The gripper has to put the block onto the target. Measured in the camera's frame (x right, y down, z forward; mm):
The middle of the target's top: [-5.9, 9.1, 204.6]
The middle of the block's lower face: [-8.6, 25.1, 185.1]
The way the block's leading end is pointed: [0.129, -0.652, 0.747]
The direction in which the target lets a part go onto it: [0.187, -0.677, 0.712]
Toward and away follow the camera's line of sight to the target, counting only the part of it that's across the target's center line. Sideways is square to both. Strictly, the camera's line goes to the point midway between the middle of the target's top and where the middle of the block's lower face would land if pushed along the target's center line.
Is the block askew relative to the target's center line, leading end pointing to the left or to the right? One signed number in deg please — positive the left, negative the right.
3
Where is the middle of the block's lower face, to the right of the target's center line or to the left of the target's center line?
right
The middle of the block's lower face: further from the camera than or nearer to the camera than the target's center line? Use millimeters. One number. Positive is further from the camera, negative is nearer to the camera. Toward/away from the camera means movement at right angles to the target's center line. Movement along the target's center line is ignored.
-2
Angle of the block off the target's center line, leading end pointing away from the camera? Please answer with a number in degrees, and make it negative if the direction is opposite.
3
